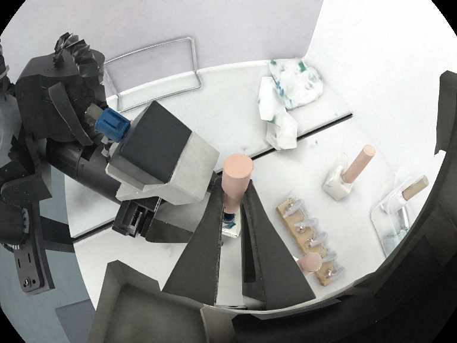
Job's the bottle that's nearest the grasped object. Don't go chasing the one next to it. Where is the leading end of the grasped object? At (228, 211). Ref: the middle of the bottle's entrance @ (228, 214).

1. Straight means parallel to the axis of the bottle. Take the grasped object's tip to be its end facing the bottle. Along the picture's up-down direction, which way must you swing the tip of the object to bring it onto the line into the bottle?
Upward
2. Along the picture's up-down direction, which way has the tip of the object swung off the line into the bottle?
Downward
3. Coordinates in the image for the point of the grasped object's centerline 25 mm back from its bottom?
(230, 203)
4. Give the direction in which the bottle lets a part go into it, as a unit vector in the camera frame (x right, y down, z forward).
[-0.04, 0.41, 0.91]
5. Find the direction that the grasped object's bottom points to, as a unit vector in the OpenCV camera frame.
[-0.05, 0.45, 0.89]
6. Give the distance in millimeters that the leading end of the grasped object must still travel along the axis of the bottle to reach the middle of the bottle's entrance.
Hard to tell from nearly end-on: about 0 to 14 mm. A side view would help.
